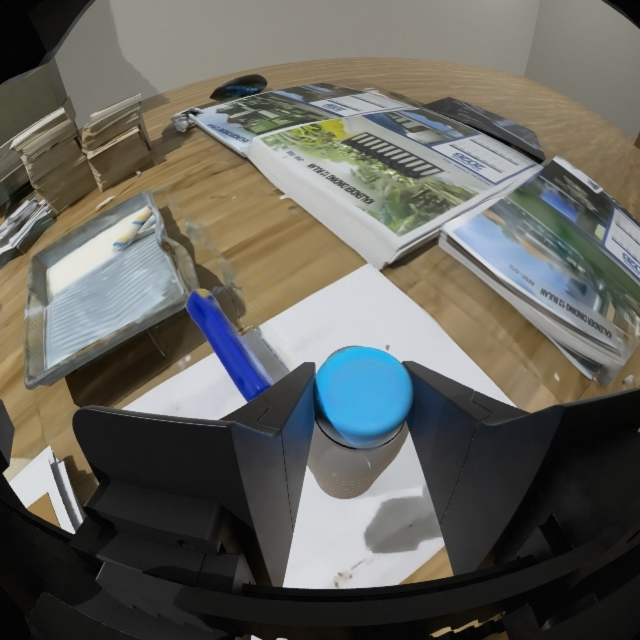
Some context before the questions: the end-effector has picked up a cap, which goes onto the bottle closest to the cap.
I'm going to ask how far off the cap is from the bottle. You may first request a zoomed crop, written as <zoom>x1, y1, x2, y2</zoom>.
<zoom>210, 290, 490, 570</zoom>
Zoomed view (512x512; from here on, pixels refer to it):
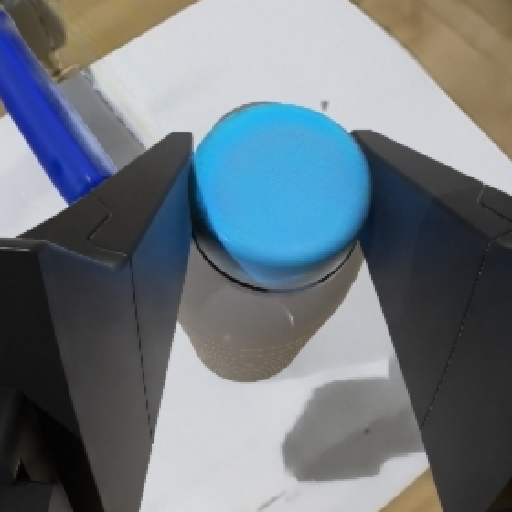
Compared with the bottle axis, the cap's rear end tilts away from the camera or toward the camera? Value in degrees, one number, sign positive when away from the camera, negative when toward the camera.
7
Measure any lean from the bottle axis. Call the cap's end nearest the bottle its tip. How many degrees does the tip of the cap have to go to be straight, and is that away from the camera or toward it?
7°, away from the camera
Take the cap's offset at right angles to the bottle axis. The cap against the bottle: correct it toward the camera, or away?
away
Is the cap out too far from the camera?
No
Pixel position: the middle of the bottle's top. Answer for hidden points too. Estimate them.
(266, 155)
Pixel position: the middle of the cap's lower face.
(273, 217)
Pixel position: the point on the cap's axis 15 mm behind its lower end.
(283, 179)
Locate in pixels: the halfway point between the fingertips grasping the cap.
(260, 157)
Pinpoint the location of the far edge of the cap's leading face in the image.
(291, 147)
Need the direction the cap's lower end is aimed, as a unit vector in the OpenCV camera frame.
[0.00, 0.66, 0.75]
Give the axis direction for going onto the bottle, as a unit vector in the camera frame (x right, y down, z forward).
[0.01, 0.56, 0.83]
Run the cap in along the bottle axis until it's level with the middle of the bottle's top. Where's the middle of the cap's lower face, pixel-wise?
(270, 224)
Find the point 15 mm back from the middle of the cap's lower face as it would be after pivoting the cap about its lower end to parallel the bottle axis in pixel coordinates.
(282, 189)
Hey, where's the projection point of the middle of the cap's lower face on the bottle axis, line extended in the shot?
(269, 146)
